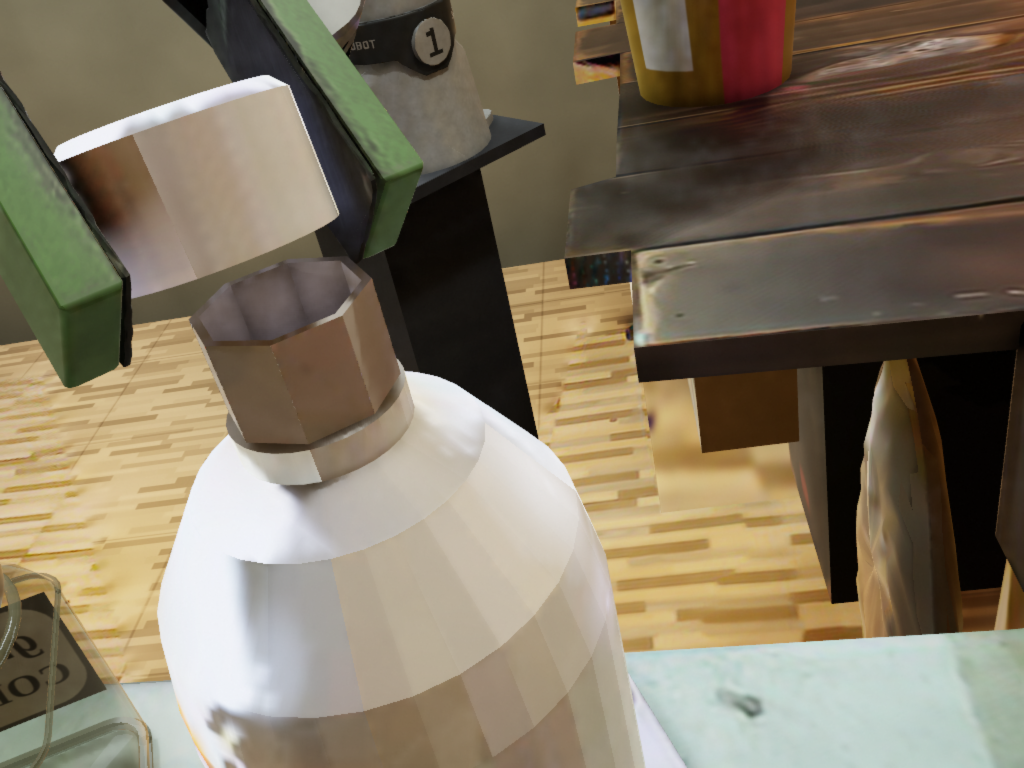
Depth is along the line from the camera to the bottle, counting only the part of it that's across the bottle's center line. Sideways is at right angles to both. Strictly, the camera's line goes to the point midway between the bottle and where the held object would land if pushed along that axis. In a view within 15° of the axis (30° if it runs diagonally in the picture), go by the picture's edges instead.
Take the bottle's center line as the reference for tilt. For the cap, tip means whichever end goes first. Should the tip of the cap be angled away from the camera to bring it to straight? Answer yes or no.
yes

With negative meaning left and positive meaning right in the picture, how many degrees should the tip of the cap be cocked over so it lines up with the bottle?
-2.5°

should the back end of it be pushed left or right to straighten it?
right

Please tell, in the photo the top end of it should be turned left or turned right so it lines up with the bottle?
right

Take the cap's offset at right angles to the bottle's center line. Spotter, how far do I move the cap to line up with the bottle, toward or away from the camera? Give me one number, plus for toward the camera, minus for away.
-1 mm

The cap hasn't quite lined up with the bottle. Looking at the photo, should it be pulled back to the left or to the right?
It should be pulled back to the right.
